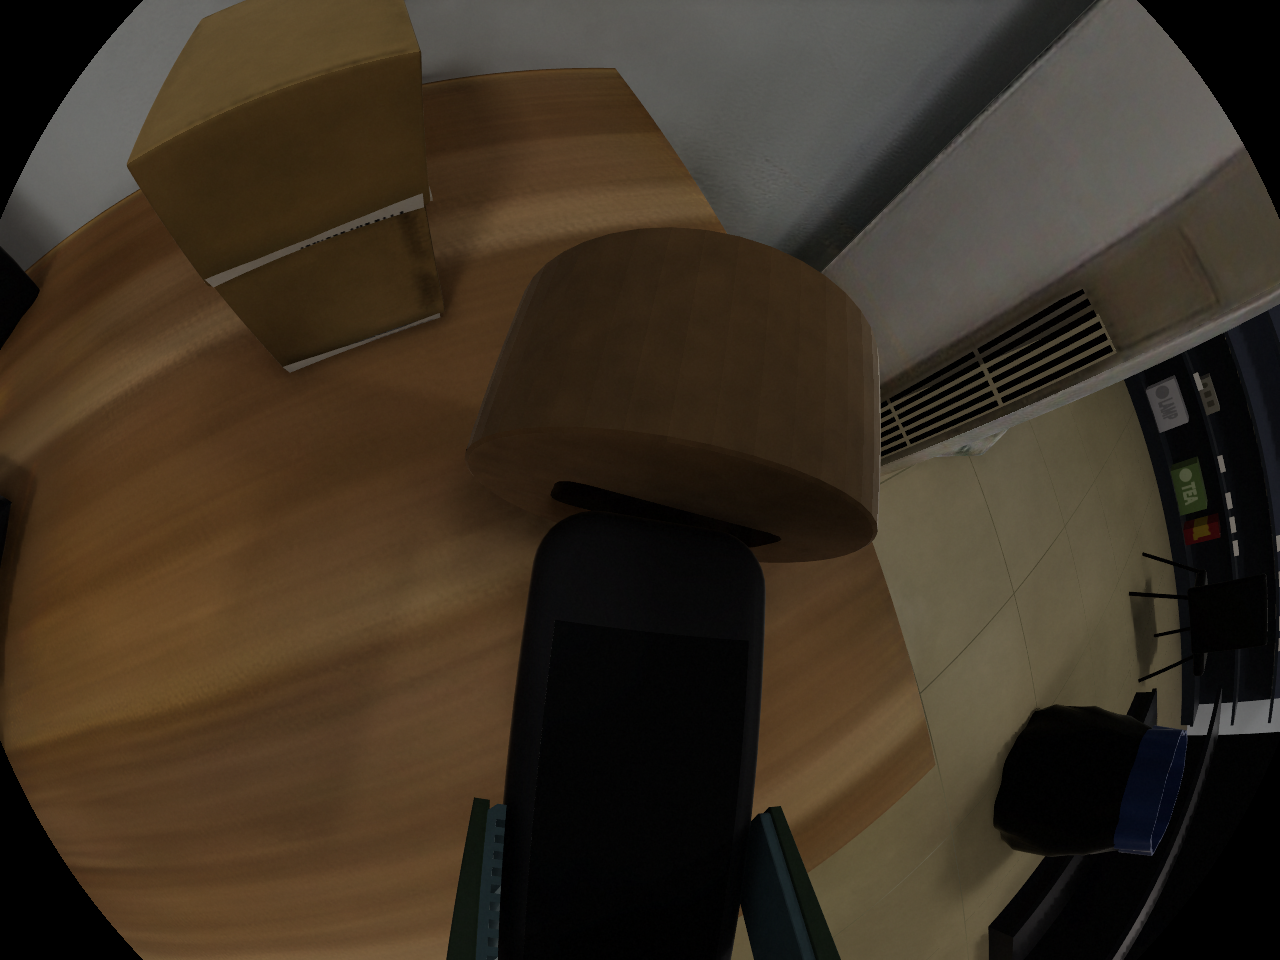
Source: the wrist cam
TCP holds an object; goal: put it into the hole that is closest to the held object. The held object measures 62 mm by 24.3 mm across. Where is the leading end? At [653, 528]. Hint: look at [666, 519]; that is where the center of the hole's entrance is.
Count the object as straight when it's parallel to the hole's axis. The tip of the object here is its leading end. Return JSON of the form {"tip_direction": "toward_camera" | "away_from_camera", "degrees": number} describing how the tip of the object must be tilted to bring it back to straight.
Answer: {"tip_direction": "toward_camera", "degrees": 7}
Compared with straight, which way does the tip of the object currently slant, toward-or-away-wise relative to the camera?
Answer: Away from the camera
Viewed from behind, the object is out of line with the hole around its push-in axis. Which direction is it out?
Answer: Counterclockwise
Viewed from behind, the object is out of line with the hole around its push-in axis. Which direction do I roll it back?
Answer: Clockwise
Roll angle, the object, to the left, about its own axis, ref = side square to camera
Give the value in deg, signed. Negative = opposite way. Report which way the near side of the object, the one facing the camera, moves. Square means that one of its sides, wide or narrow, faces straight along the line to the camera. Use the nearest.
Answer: -14
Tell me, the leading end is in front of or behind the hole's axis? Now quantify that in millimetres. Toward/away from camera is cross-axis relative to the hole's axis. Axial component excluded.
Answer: 0.4 mm in front
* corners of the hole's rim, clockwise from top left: [557, 476], [791, 538], [745, 549], [548, 499]
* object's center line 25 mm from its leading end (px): [645, 617]
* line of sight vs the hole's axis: 77°
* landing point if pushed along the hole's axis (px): [655, 516]
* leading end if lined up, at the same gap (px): [664, 530]
